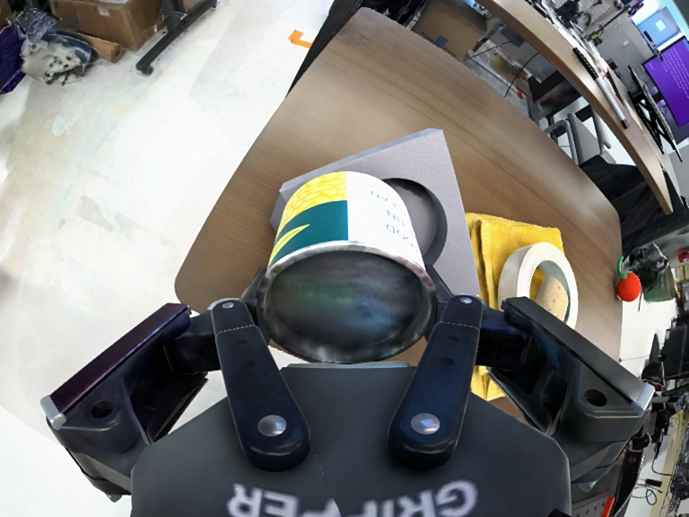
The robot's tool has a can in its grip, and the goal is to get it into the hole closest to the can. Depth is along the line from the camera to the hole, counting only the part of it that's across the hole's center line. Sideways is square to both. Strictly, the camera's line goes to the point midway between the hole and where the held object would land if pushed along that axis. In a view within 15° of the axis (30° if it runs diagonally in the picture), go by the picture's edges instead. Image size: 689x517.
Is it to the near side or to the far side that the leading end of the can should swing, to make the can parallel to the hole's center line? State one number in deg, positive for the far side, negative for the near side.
11.7

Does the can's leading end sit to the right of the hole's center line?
no

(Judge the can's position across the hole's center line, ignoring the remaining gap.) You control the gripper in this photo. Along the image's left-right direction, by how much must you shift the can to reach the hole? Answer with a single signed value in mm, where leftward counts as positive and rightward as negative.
-21.5 mm

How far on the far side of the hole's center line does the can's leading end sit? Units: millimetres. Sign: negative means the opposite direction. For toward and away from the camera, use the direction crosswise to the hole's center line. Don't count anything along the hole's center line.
-18.8

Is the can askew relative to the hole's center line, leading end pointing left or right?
right

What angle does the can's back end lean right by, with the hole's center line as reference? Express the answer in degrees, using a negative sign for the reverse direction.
-9.9

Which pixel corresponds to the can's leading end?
(345, 230)

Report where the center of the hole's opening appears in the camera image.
(393, 235)

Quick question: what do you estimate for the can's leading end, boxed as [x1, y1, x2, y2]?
[281, 171, 409, 277]

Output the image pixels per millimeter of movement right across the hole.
1.8

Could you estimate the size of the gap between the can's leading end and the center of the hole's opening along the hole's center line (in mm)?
12.7

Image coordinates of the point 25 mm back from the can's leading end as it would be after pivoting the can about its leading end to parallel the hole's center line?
(350, 249)

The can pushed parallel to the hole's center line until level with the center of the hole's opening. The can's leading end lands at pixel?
(343, 222)
